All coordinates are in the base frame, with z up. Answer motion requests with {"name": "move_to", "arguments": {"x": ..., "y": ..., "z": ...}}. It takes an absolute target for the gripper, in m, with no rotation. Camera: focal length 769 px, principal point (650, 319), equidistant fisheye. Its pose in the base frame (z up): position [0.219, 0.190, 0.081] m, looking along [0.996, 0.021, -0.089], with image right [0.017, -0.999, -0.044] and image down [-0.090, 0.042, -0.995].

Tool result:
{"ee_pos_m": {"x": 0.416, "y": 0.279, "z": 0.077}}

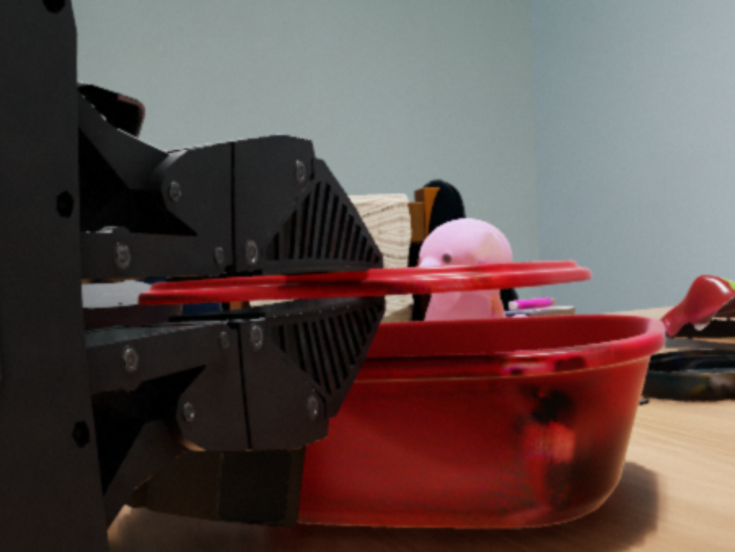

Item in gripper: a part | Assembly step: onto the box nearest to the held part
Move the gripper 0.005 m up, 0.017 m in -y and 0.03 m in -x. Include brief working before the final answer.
Now at {"x": 0.416, "y": 0.279, "z": 0.077}
Move by {"x": -0.030, "y": -0.017, "z": 0.005}
x: 0.416 - 0.030 = 0.386
y: 0.279 - 0.017 = 0.262
z: 0.077 + 0.005 = 0.082
=> {"name": "move_to", "arguments": {"x": 0.386, "y": 0.262, "z": 0.082}}
